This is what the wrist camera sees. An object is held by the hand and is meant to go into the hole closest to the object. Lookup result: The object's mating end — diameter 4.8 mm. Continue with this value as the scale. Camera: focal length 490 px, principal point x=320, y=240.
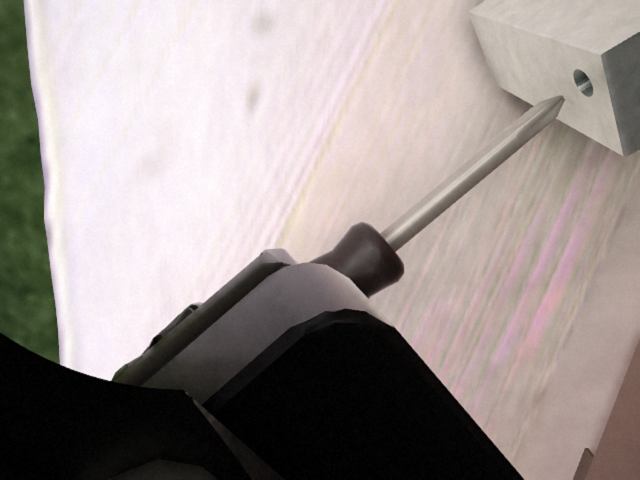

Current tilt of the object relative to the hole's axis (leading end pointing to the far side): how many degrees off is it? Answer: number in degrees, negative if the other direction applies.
8
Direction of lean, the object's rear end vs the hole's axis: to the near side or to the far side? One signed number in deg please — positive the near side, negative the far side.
8
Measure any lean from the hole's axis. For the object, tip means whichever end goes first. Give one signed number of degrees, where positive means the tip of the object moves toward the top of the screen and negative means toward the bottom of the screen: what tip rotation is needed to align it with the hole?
-10
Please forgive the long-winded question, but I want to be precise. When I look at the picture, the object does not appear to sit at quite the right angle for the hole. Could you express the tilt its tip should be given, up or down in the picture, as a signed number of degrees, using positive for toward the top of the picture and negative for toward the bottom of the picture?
-10°
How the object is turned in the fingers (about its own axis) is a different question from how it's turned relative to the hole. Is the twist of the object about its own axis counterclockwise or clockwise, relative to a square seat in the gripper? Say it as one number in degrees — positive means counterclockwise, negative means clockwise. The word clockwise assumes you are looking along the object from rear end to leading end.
-6
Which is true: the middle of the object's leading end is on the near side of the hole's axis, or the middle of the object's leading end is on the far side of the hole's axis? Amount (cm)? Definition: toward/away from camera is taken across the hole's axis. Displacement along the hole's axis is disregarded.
far side, 0.54 cm
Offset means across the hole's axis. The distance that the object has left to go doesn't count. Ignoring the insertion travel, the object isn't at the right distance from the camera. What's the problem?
It's too far from the camera.
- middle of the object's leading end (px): x=563, y=96
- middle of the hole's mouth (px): x=583, y=83
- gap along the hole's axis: 0.21 cm
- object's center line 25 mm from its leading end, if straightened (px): x=449, y=163
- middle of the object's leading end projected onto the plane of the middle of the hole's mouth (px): x=572, y=91
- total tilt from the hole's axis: 12°
